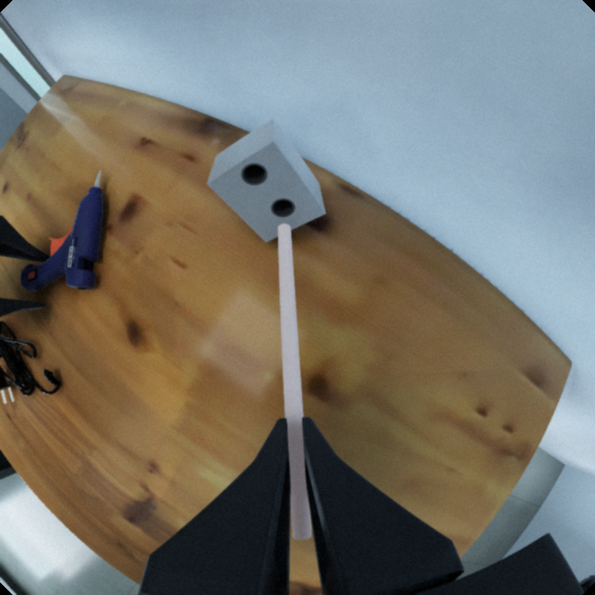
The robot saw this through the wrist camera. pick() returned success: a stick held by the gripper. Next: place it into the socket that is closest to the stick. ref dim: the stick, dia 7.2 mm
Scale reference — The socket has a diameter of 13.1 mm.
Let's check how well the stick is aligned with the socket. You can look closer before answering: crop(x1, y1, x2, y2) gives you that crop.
crop(240, 160, 350, 270)
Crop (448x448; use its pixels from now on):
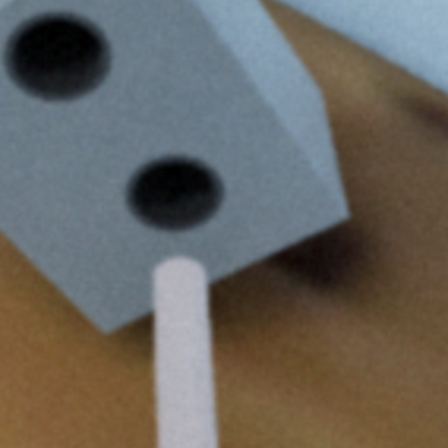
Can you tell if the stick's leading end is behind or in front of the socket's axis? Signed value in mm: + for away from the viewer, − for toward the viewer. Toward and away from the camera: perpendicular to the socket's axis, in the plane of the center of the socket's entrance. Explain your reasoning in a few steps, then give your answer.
Leading end at (179, 273), socket at (174, 194)
Gap along the axis ≈ 27.6 mm
Pushed straight in, it lands at (173, 156)
Its miss has a component of 38.0 px toward the viewer
Scale that way ≈ 5.0 px/mm
Offset = 38.0 / 5.0 = 7.6 mm
=> -7.6
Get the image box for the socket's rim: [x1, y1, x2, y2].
[133, 161, 215, 225]
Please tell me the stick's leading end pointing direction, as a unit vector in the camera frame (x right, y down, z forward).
[-0.06, -0.86, 0.51]
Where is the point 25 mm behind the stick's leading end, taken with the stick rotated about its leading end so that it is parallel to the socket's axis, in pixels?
(186, 408)
